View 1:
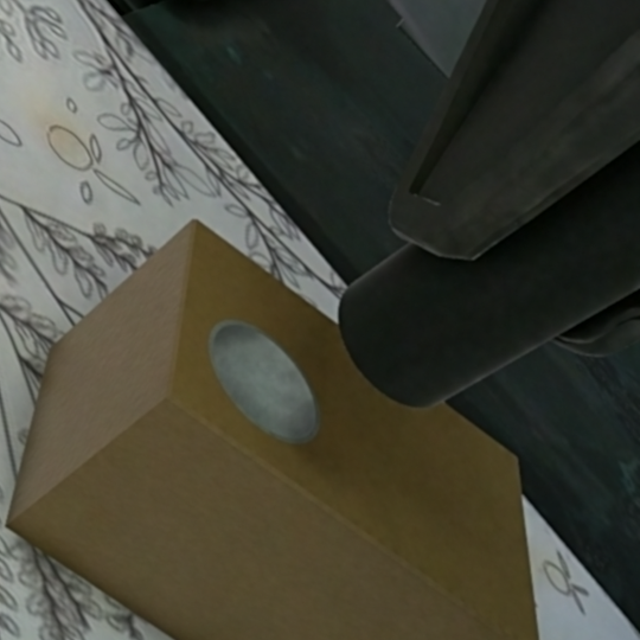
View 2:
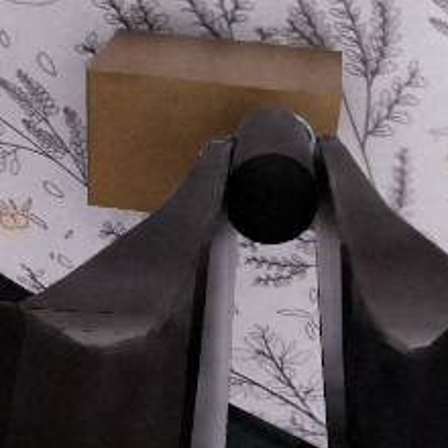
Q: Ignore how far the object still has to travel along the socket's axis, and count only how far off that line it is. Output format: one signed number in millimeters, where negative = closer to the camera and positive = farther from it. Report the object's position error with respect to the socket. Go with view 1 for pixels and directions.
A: -7.3
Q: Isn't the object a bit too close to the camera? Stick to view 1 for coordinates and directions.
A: Yes
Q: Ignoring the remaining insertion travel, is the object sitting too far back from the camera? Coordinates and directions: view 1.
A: No.
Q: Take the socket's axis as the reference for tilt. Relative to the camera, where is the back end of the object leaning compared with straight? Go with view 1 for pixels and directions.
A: Toward the camera
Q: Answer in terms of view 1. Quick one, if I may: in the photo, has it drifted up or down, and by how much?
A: Down, 5.1 mm
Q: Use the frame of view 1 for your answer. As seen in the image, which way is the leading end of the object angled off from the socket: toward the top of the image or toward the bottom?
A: top
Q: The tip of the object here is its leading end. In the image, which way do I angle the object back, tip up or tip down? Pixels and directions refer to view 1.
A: Tip down
